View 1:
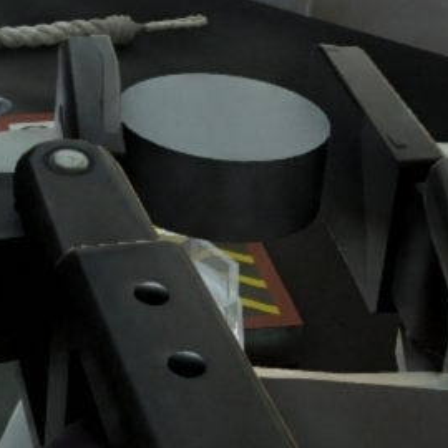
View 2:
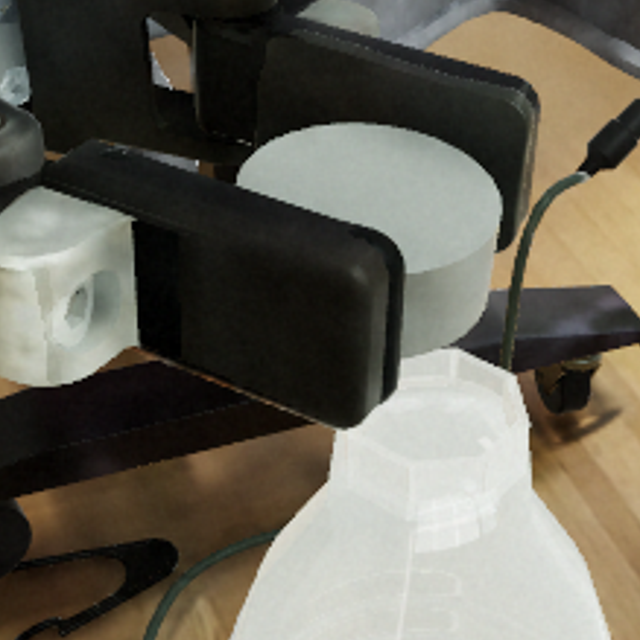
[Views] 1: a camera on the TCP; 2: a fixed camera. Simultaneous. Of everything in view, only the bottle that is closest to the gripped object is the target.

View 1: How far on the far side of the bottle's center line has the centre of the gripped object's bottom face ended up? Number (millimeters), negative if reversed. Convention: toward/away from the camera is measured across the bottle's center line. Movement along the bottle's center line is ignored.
-7
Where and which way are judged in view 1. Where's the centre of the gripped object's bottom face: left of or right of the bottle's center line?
right
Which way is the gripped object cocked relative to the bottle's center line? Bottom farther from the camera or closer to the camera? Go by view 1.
closer
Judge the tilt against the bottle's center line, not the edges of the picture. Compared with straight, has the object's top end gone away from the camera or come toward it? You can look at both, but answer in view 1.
Away
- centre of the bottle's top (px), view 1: (164, 272)
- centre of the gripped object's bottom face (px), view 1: (214, 189)
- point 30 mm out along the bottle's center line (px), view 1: (176, 105)
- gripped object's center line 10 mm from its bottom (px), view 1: (220, 126)
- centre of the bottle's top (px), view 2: (434, 405)
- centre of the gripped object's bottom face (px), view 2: (363, 277)
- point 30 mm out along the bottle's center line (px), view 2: (443, 204)
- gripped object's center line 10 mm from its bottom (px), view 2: (369, 207)
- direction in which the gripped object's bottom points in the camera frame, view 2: [-0.13, 0.78, 0.61]
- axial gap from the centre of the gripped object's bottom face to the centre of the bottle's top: 20 mm
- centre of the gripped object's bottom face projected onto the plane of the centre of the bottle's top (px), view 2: (362, 409)
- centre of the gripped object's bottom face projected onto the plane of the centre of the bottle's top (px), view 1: (203, 303)
